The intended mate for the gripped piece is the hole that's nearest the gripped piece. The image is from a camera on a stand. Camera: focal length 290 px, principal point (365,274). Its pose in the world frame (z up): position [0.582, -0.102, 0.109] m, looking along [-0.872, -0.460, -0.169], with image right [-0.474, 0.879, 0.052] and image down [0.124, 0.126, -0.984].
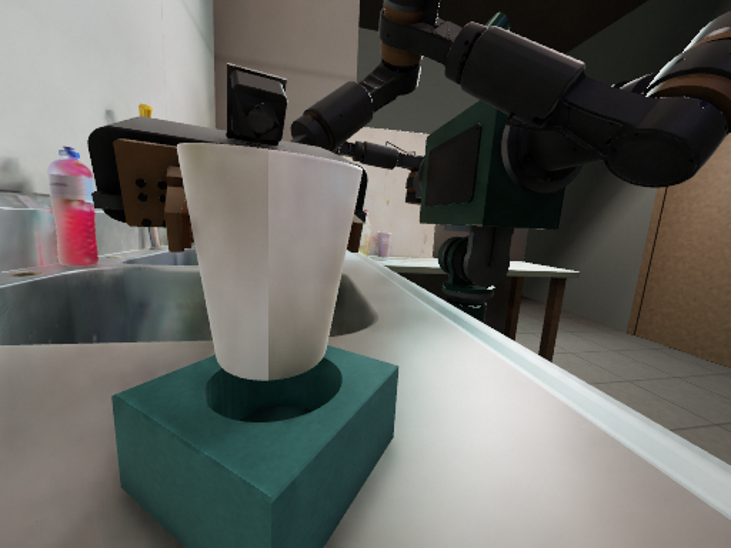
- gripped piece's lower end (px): (274,349)
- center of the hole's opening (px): (277,378)
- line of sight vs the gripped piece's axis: 60°
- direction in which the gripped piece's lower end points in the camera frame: [-0.10, 0.96, 0.26]
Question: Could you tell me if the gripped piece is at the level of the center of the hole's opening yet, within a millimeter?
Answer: no
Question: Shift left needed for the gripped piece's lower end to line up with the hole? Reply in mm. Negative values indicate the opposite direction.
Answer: -2
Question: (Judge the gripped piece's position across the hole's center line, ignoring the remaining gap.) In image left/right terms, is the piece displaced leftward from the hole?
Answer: Yes
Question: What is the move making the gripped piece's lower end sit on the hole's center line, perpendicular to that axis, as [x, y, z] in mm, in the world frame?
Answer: [-1.4, 0.7, 0.0]
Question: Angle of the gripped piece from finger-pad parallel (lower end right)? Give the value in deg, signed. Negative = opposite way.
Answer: 0
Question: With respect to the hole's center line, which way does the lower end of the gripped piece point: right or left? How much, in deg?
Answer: 1° left
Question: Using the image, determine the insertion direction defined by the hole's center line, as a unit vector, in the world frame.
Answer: [0.00, 0.00, -1.00]
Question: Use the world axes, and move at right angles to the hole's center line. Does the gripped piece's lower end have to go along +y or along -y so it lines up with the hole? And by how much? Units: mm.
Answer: 1 mm +y
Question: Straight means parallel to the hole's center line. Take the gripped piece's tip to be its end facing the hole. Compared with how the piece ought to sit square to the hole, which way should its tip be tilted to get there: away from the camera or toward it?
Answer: Toward it
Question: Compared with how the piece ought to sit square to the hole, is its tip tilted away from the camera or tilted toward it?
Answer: Away from the camera
